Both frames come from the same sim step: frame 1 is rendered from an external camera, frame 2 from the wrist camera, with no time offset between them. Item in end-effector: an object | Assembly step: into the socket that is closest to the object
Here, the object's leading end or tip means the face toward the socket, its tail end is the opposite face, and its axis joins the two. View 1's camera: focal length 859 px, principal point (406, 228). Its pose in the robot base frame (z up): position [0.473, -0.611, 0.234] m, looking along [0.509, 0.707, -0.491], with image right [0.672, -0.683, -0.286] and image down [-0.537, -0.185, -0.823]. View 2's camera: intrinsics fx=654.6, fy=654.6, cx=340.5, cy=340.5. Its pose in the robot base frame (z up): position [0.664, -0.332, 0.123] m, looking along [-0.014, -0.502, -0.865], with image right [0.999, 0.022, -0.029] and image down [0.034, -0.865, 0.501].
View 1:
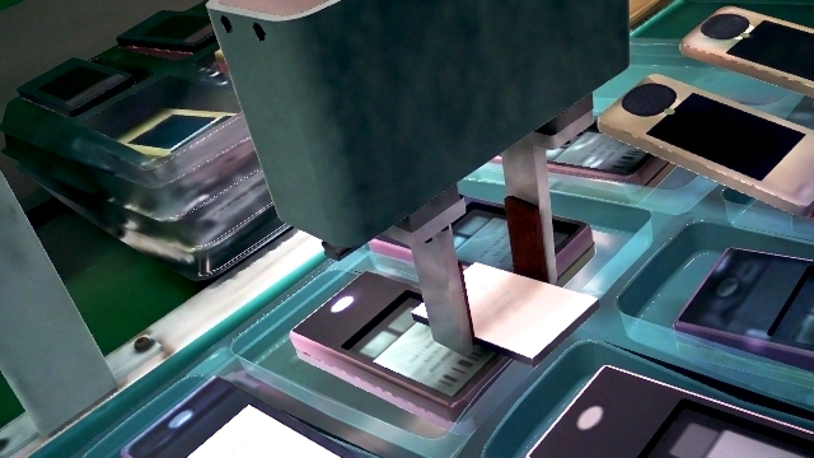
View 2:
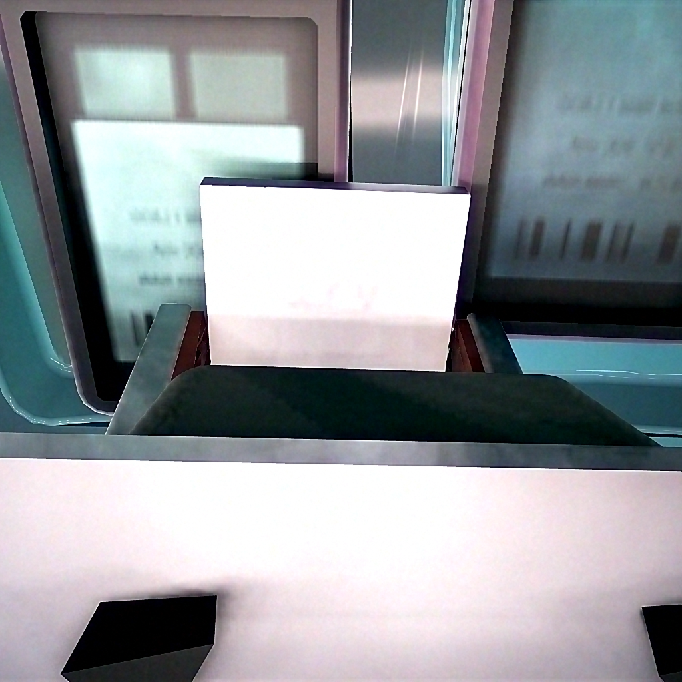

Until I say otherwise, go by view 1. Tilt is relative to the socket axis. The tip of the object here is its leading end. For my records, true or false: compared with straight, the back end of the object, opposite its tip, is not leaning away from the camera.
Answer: False
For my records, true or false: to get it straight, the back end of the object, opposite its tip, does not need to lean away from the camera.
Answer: True
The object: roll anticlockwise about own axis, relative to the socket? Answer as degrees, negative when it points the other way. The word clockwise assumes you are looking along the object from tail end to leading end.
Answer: -1
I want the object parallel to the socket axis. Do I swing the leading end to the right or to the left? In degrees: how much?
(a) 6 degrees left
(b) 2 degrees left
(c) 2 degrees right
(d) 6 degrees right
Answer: c
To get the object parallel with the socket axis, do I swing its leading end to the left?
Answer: No
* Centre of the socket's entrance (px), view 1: (428, 338)
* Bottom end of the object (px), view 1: (503, 314)
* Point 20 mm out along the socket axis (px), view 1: (415, 300)
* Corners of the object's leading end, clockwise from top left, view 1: (413, 320), (477, 270), (600, 307), (534, 368)
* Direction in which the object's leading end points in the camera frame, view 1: [0.26, 0.85, 0.45]
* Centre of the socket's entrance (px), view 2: (190, 239)
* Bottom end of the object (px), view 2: (328, 362)
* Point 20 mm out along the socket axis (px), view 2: (159, 290)
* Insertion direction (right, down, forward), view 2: [0.03, -0.50, 0.86]
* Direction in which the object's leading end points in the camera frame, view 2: [-0.02, -0.49, 0.87]
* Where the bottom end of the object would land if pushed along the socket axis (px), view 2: (328, 355)
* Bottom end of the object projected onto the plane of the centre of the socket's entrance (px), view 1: (504, 318)
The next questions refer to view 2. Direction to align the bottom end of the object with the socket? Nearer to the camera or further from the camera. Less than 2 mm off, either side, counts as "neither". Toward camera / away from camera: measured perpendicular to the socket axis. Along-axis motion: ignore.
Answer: Nearer
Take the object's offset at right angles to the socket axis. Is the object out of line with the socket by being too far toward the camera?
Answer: No
